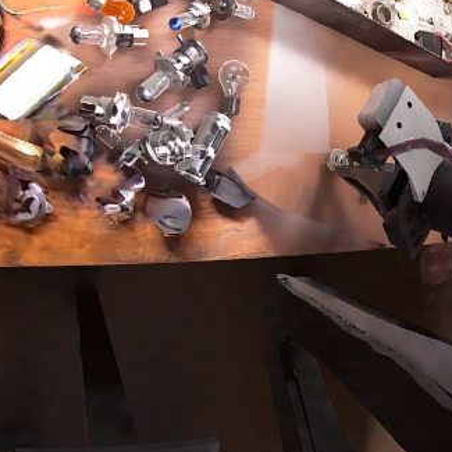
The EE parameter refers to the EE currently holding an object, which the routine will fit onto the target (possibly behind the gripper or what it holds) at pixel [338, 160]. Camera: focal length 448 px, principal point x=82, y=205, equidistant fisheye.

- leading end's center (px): x=342, y=163
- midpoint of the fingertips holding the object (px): x=344, y=162
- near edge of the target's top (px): x=330, y=160
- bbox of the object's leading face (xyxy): [335, 154, 349, 173]
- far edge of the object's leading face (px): x=349, y=163
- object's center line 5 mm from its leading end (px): x=345, y=163
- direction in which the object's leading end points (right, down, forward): [-0.04, -0.07, 1.00]
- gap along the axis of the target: 7.0 mm
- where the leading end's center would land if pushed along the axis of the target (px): x=338, y=163
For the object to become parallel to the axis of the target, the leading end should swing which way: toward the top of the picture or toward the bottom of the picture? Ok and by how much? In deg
Hard to tell from this view: somewhere between 14° up and 20° down. A closer look or another angle would help.
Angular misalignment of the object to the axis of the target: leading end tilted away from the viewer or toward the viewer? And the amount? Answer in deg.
Hard to tell from this view: somewhere between 14° toward and 20° away. I'd look again from closer, or from another side.
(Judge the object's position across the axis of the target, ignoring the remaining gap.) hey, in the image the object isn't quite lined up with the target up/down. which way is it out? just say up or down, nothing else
down
